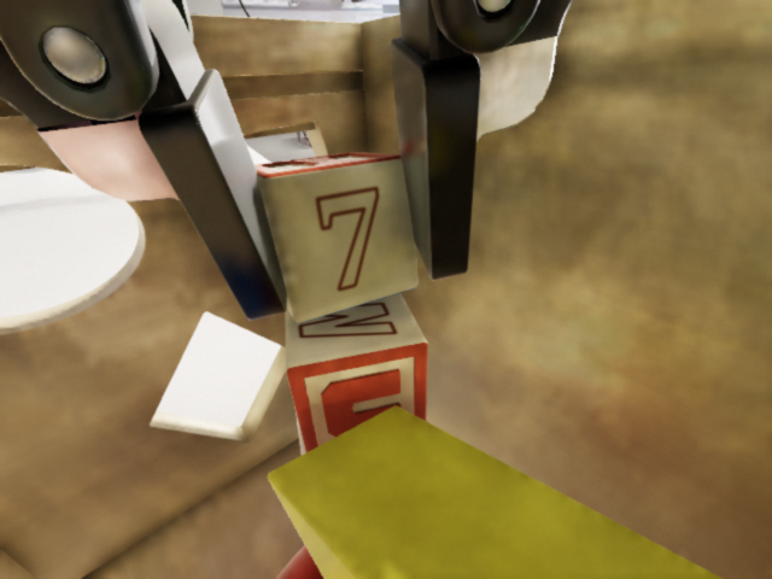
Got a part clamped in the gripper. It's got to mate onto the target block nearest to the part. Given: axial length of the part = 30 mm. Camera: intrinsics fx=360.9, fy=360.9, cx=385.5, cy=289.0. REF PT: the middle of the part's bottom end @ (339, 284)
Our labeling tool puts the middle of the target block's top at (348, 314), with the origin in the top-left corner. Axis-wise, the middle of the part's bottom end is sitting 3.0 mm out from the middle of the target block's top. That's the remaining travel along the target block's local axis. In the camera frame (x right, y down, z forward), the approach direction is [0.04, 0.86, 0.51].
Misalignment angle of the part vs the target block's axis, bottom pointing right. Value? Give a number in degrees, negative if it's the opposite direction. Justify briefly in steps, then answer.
Bottom at (339, 284)
30 mm back along its center line: (319, 161)
If it were straight, that would be at (324, 163)
The difference has a component of 4.7 px left
At about 4.64 px/mm, that's 4.7 / 4.64 = 1.0 mm
Its back end leans asin(1.0 / 30) = 2° that way, so its bottom points right
=> 2
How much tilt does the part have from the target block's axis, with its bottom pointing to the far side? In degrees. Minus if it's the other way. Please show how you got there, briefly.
Bottom at (339, 284)
30 mm back along its center line: (319, 161)
If it were straight, that would be at (324, 163)
The difference has a component of 3.2 px to the far side
At about 0.93 px/mm, that's 3.2 / 0.93 = 3.4 mm
Its back end leans asin(3.4 / 30) = 7° that way, so its bottom points to the near side
=> -7
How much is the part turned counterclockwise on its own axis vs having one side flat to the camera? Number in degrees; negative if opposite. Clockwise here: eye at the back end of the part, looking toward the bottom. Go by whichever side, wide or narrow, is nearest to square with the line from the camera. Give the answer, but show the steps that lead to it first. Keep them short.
Across its bottom, its midline runs from (280, 300) to (391, 270)
Square to the camera, that would run from (279, 293) to (396, 275)
So it's rolled about 17° counterclockwise
=> 17
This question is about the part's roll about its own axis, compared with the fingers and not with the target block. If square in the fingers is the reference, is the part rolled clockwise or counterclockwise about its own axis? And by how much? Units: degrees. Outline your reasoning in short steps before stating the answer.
Across its bottom, its midline runs from (280, 300) to (391, 270)
Square in the fingers, that would run from (280, 293) to (397, 276)
So it's rolled about 19° counterclockwise
=> 19° counterclockwise
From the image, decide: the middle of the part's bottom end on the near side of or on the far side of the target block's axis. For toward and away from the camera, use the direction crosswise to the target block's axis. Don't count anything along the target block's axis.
far side
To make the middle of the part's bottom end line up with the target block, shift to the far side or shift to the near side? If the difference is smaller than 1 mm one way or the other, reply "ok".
near side
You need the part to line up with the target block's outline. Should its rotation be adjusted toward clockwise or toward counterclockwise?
It should be adjusted toward clockwise.
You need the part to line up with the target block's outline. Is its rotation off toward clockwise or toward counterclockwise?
It's off toward counterclockwise.
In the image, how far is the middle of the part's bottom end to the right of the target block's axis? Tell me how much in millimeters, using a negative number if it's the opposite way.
-1.4
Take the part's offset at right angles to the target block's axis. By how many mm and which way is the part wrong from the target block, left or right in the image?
1.4 mm left
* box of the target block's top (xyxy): [283, 276, 430, 370]
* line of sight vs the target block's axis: 56°
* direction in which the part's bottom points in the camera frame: [0.09, 0.90, 0.42]
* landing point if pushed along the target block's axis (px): (340, 294)
